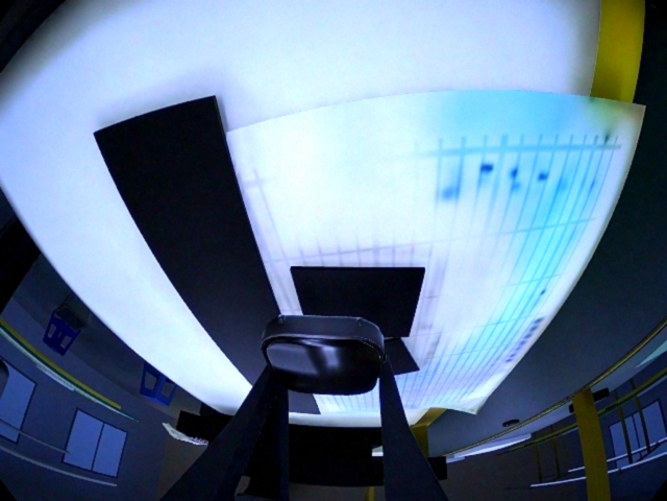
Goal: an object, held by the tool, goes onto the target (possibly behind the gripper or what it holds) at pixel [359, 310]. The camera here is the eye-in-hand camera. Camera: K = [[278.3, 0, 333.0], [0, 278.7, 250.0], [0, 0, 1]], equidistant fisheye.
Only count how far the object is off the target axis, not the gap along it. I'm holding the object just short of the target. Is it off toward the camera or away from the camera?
It's off toward the camera.
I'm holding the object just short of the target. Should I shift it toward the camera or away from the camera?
I should shift it away from the camera.
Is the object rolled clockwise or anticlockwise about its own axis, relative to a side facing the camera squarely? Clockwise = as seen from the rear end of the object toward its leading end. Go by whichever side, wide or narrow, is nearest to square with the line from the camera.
anticlockwise
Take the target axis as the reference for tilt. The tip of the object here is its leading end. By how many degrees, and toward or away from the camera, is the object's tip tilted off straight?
3 degrees, away from the camera.
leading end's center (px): (325, 346)
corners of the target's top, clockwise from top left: (289, 269), (430, 269), (409, 337), (306, 337)
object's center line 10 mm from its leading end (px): (323, 369)
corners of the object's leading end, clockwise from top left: (267, 309), (378, 313), (369, 370), (288, 367)
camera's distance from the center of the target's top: 12.4 cm
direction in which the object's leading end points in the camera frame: [0.06, -0.65, 0.75]
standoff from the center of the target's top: 21.1 mm
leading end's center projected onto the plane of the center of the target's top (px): (329, 302)
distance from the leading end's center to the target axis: 14.1 mm
